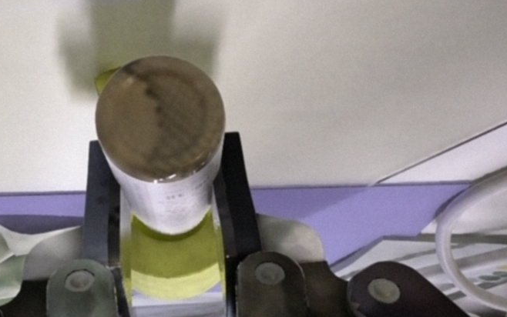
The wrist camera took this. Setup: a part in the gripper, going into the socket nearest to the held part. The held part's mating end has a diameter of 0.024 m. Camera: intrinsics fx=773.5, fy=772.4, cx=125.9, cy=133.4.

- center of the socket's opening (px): (168, 197)
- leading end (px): (171, 197)
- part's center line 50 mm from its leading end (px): (165, 149)
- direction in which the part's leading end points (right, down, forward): [0.08, 0.28, 0.96]
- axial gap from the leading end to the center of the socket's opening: 1.2 mm
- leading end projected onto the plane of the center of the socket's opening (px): (171, 198)

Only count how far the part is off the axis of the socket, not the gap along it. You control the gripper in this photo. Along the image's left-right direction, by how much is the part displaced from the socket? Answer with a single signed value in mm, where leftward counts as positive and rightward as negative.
-0.7 mm

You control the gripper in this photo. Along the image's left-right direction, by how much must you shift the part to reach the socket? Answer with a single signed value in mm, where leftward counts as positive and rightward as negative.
+0.7 mm

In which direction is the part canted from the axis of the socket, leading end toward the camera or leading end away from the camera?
away

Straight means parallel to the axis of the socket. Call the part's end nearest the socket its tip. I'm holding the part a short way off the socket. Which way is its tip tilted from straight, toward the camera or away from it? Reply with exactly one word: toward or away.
away

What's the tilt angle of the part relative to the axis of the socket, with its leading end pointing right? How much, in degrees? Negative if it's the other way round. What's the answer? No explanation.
1

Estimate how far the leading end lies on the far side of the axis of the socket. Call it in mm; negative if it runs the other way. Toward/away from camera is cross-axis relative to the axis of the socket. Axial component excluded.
-0.3
